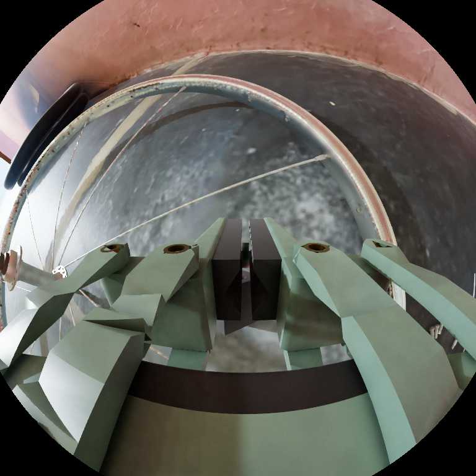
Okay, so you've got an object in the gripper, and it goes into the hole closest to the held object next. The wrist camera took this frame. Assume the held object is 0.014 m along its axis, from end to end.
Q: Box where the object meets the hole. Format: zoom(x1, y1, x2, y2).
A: zoom(210, 230, 310, 330)
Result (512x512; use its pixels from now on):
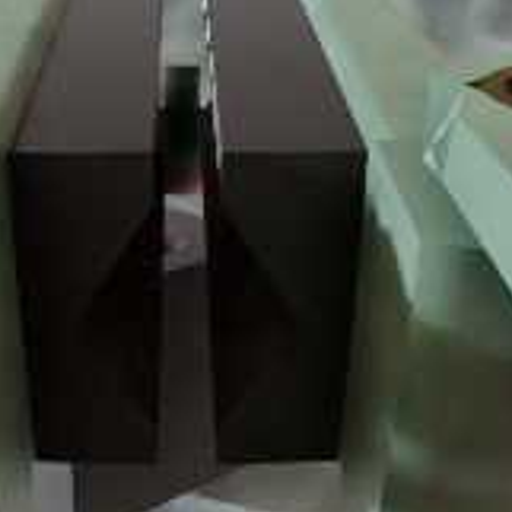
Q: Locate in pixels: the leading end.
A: (182, 194)
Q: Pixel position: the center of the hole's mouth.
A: (155, 244)
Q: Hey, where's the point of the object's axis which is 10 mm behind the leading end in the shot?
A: (182, 98)
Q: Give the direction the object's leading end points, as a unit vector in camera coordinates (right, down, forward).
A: [0.00, 1.00, -0.02]
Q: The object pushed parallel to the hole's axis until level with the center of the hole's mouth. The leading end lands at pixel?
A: (182, 263)
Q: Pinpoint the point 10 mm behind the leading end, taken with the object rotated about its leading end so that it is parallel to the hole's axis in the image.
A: (181, 100)
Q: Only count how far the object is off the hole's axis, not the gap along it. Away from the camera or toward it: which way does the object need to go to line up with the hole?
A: away
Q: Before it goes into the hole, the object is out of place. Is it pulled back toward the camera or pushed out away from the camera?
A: Pulled back
